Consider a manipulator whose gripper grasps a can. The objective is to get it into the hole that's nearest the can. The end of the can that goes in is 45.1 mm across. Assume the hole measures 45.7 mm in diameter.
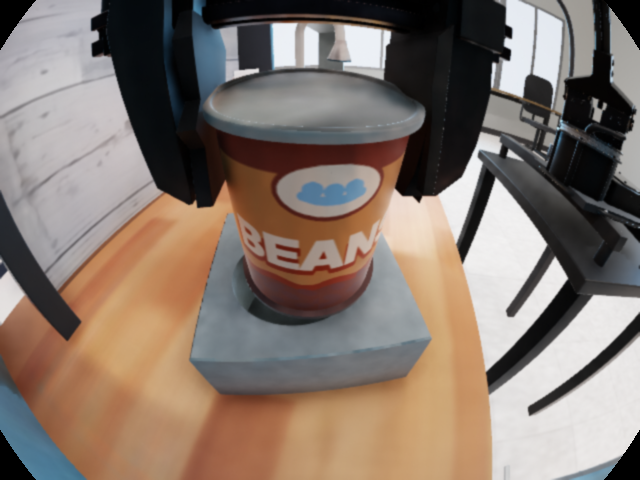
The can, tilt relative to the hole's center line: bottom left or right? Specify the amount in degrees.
Left, 2°
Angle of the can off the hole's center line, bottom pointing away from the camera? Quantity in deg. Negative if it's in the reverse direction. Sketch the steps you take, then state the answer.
If it were straight, the can would be seen about 48° from end-on
It's seen about 37° from end-on
Its rear end leans 48 - 37 = 11° closer to the camera, so its bottom points farther from the camera
So: 11
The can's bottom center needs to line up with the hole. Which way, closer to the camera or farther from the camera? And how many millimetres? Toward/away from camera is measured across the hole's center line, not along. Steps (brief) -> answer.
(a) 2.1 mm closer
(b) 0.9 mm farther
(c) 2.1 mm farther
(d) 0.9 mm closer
Bottom at [308, 259], hole at [294, 272]
Gap along the axis ≈ 4.9 mm
Pushed straight in, it lands at [308, 269]
Its miss has a component of 1.7 px farther from the camera
Scale that way ≈ 1.94 px/mm
Offset = 1.7 / 1.94 = 0.9 mm
So: d
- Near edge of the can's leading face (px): [312, 319]
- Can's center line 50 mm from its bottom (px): [312, 120]
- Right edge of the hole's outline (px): [357, 267]
